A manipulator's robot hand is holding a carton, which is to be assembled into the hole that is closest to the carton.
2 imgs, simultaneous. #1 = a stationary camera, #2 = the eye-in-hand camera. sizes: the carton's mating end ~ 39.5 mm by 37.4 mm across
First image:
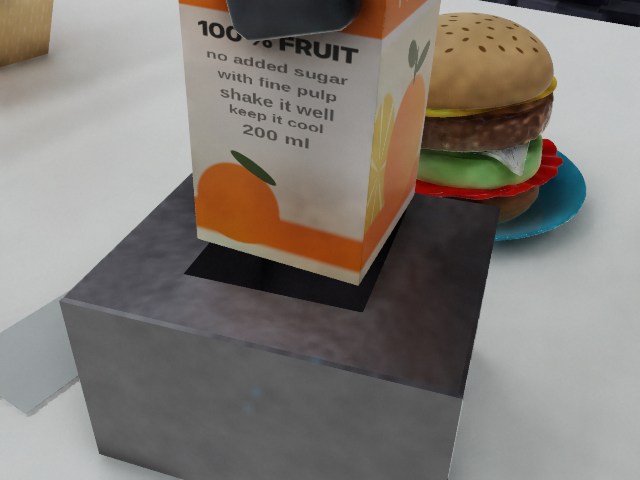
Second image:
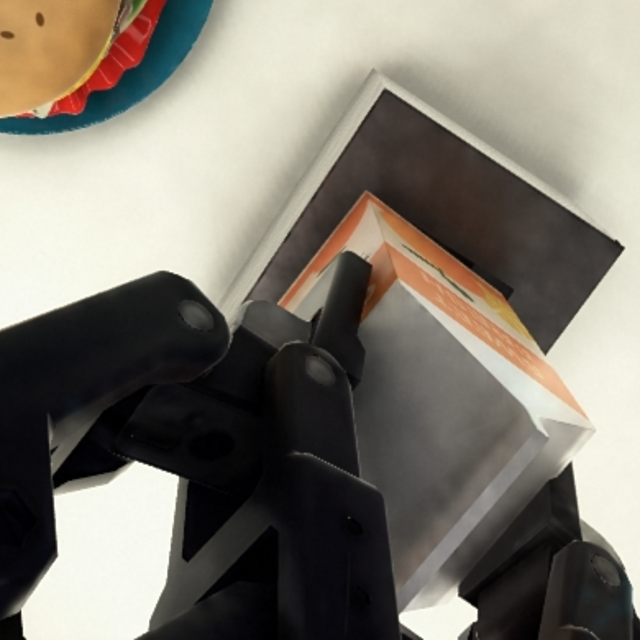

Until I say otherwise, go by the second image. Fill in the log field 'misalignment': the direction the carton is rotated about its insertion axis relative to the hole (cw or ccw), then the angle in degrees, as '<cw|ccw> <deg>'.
cw 5
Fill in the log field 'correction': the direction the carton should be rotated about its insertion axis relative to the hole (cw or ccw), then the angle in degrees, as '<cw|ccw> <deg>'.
ccw 5
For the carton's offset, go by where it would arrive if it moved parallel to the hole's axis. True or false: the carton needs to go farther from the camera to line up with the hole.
True
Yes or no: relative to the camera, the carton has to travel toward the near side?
No
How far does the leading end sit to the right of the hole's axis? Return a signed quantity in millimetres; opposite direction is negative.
-1.9
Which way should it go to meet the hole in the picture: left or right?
Right
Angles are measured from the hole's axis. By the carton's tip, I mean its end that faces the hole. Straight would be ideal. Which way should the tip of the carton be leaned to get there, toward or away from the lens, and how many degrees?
Toward the lens, 2°
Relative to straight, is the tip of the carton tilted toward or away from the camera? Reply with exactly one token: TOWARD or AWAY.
AWAY
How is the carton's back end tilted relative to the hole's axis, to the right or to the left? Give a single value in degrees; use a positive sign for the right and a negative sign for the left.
2
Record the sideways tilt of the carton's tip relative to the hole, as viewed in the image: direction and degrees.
Left, 2°
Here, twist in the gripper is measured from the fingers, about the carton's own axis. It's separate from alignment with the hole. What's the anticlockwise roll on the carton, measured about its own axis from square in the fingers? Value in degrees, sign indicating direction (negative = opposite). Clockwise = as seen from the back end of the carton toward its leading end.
-1
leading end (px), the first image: (312, 215)
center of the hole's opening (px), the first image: (303, 239)
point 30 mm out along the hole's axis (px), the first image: (303, 116)
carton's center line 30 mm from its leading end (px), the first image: (319, 90)
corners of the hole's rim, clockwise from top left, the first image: (258, 183), (406, 209), (363, 313), (183, 273)
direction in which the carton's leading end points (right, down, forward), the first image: [-0.05, 0.82, 0.57]
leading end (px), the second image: (383, 306)
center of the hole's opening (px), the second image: (393, 311)
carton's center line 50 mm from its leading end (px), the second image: (408, 384)
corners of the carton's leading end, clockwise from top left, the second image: (366, 189), (502, 293), (400, 417), (264, 319)
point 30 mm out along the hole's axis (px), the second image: (404, 358)
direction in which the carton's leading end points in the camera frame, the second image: [-0.06, -0.22, 0.97]
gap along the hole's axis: 4.5 mm
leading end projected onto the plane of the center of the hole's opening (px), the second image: (382, 300)
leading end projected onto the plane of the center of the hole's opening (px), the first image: (312, 232)
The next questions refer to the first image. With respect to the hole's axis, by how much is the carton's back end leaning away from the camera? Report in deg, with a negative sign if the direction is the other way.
-1
